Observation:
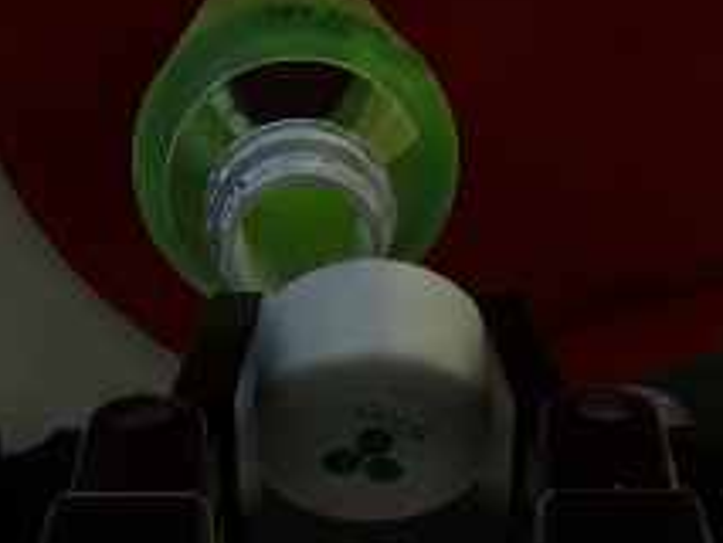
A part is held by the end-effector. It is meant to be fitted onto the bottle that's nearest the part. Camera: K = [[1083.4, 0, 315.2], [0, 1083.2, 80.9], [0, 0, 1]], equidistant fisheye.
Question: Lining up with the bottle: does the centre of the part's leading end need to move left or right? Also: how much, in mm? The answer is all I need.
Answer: left, 7.1 mm
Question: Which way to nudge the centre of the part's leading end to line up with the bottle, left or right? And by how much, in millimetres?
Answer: left, 7.1 mm
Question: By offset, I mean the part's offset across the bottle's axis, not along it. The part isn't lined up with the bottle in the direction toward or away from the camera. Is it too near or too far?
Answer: Too far
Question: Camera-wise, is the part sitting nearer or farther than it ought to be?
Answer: farther
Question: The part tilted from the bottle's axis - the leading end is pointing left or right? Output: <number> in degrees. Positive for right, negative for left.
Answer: 7
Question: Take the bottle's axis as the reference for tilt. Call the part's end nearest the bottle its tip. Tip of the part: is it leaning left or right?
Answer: Right.
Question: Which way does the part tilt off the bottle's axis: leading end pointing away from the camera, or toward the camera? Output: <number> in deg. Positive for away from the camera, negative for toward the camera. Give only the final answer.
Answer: -18
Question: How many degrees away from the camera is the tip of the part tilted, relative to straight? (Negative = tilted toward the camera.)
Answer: -18°
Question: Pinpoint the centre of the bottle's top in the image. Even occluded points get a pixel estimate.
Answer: (303, 251)
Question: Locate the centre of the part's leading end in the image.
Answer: (370, 347)
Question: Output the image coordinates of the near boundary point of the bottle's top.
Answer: (290, 172)
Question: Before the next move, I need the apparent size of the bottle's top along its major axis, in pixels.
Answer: 165 px
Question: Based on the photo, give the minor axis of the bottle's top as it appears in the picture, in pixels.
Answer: 154 px
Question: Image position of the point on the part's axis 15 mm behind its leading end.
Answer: (371, 432)
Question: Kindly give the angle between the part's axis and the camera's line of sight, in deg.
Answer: 42°
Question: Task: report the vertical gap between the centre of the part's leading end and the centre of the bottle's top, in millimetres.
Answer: 28.2 mm
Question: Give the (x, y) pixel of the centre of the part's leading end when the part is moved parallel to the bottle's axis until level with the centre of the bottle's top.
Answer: (354, 274)
